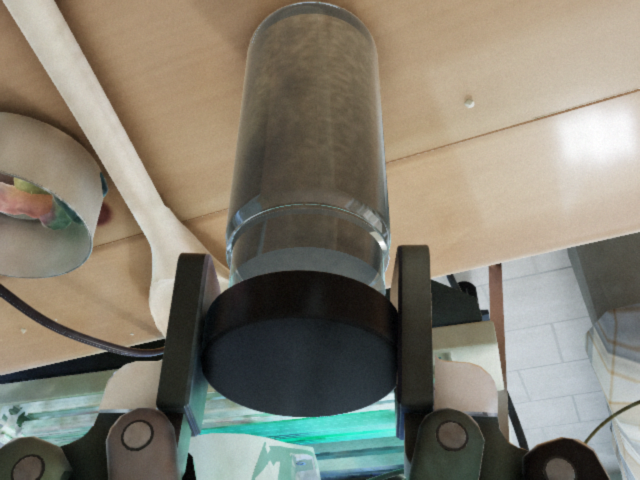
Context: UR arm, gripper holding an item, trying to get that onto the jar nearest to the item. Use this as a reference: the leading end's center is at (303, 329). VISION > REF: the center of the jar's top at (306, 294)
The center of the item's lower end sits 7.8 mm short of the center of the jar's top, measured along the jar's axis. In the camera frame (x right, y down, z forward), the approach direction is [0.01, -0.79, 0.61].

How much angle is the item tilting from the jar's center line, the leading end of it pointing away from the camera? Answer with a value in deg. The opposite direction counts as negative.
3
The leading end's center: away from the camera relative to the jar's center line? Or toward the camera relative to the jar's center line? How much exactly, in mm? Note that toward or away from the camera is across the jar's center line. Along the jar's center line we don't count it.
away, 2 mm
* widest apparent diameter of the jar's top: 158 px
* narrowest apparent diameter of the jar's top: 85 px
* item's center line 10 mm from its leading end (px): (302, 369)
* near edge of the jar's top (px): (308, 246)
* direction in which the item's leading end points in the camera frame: [0.01, -0.76, 0.65]
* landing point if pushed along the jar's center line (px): (304, 299)
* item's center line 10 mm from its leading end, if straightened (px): (302, 370)
